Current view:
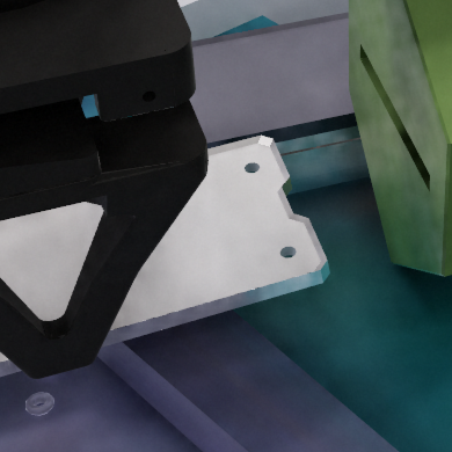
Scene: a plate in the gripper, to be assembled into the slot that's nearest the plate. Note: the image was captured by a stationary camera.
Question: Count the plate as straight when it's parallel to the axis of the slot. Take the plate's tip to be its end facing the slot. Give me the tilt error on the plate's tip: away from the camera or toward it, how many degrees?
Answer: Toward the camera, 1.6°
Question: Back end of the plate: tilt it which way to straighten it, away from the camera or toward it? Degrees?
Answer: Toward the camera, 1.6°
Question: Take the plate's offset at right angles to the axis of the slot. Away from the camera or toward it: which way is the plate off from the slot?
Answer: away
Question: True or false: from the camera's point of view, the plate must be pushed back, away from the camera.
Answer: False
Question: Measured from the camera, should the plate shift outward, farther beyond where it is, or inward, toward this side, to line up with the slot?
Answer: Inward
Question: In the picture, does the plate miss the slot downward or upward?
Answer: It misses downward in the picture.
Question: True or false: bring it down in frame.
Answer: False
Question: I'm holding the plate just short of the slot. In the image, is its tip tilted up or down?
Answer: Up
